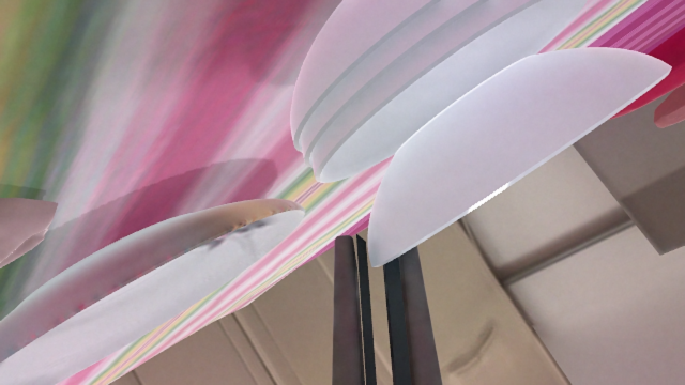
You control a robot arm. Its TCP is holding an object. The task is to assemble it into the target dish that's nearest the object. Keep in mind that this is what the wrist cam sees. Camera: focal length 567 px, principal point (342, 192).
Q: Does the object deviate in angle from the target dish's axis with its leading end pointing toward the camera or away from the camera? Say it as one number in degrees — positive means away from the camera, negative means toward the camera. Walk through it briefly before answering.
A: If it were straight, the object would be seen about 83° from end-on
It's seen about 84° from end-on
Its tail end leans 84 - 83 = 1° away from the camera, so its leading end points toward the camera
=> -1

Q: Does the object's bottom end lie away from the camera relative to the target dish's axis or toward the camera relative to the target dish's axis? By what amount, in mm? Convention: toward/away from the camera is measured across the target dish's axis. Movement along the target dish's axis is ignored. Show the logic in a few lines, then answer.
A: Leading end at (462, 108), target dish at (449, 95)
Gap along the axis ≈ 5.2 mm
Pushed straight in, it lands at (450, 90)
Its miss has a component of 2.8 px toward the camera
Scale that way ≈ 0.66 px/mm
Offset = 2.8 / 0.66 = 4.2 mm
=> 4.2 mm toward

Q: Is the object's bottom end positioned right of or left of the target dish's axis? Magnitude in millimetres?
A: 0.7 mm right

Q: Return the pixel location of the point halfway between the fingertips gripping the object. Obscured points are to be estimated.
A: (375, 253)

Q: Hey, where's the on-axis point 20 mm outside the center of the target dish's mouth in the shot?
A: (496, 161)

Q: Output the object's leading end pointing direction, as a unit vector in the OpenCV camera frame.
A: [-0.56, -0.82, 0.11]

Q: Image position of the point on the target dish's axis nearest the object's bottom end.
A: (461, 112)

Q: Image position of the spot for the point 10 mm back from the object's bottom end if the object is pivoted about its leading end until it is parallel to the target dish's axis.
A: (486, 142)
